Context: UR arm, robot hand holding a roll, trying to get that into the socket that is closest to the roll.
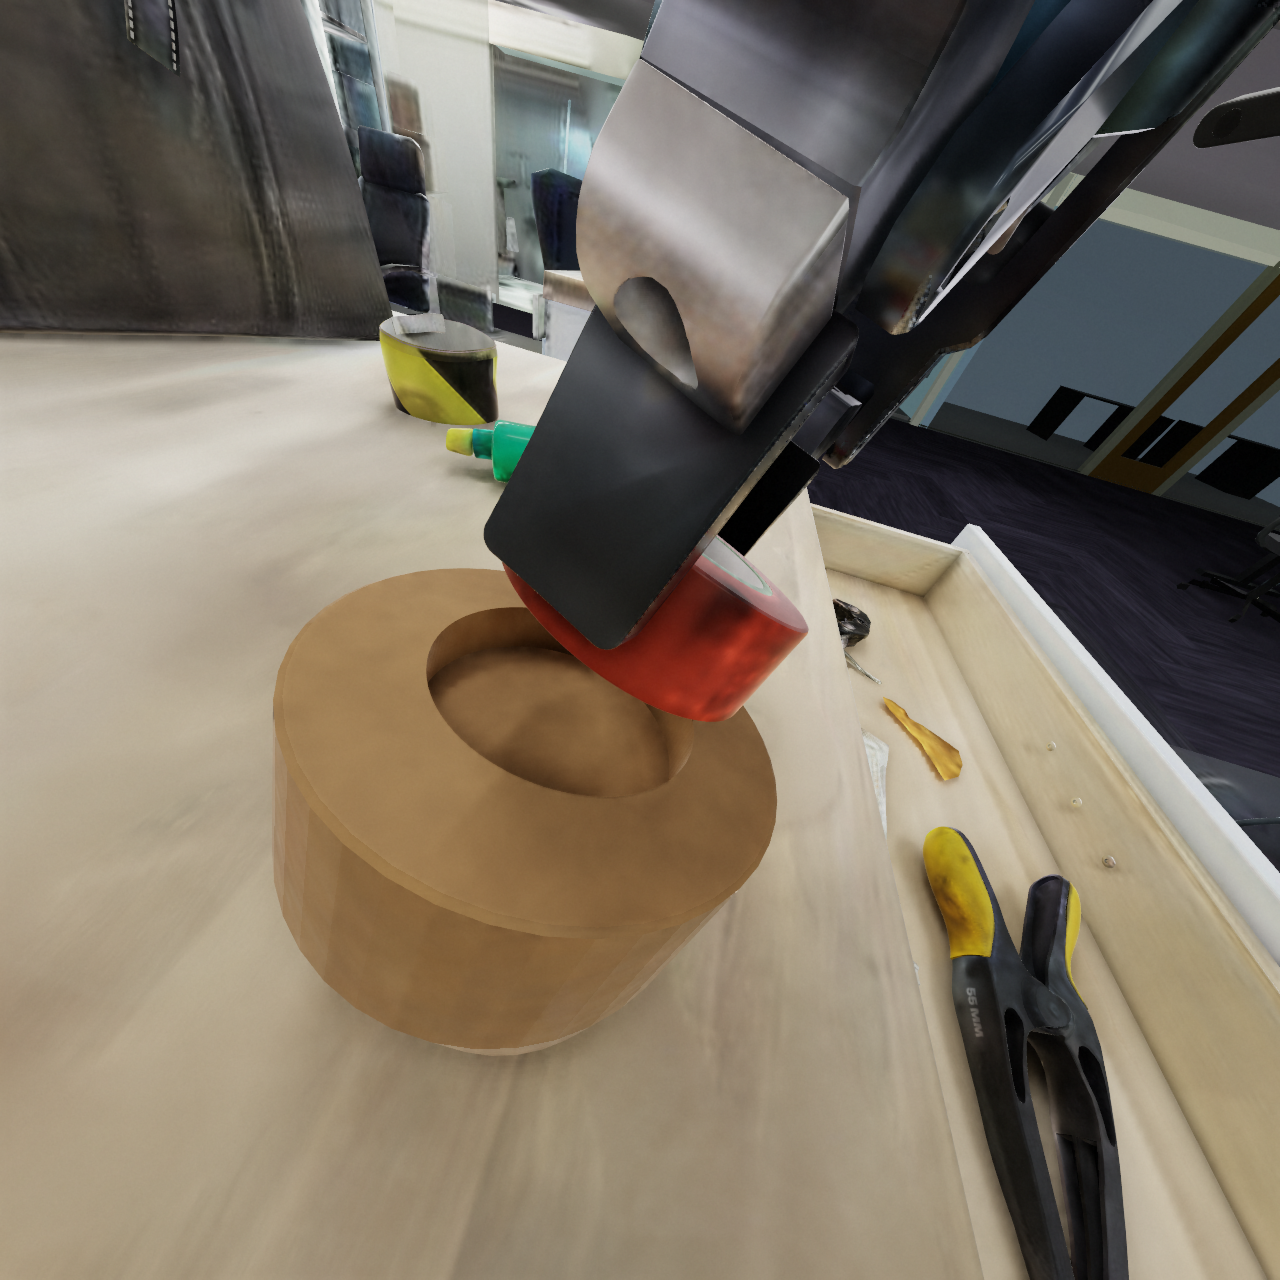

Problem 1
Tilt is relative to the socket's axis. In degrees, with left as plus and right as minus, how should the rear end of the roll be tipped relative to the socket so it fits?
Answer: +12°
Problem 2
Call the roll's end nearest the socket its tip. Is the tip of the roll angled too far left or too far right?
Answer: Too far left
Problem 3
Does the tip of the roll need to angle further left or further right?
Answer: Further right
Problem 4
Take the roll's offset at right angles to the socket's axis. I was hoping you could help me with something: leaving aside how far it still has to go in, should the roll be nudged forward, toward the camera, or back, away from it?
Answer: forward
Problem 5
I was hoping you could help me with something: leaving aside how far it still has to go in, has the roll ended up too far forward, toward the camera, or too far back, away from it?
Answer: back
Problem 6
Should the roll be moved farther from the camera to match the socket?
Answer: No
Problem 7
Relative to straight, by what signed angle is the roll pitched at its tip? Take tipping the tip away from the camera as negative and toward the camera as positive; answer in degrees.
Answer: +3°
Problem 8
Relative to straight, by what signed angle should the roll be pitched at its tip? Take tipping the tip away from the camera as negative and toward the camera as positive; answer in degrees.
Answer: -3°
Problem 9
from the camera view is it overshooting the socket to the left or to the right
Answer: to the right
